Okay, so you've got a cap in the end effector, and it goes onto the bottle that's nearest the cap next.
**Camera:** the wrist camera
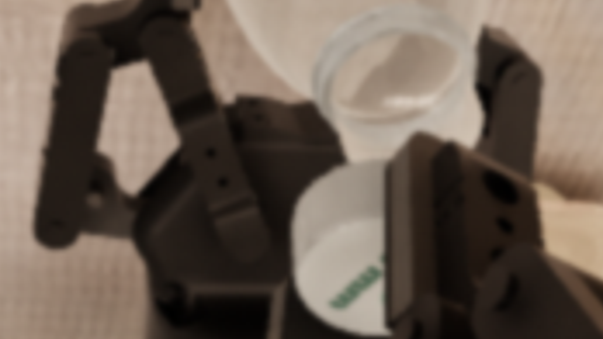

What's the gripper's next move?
Swing the cap's tail end 8° to the right and 3° further from the camera, pivoting on its leading end. Shift the cap 9.5 mm to the right and 0.6 mm nearer to the camera. Then guide it straight on.

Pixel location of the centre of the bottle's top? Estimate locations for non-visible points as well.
[413, 131]

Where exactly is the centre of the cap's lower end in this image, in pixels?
[383, 223]

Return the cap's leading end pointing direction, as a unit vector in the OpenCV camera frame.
[0.01, -0.72, 0.70]

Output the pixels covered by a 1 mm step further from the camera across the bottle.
4.0

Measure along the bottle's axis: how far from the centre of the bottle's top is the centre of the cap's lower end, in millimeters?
19.1 mm

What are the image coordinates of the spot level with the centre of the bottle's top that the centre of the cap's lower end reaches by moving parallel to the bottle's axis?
[363, 148]

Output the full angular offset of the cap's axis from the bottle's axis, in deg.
8
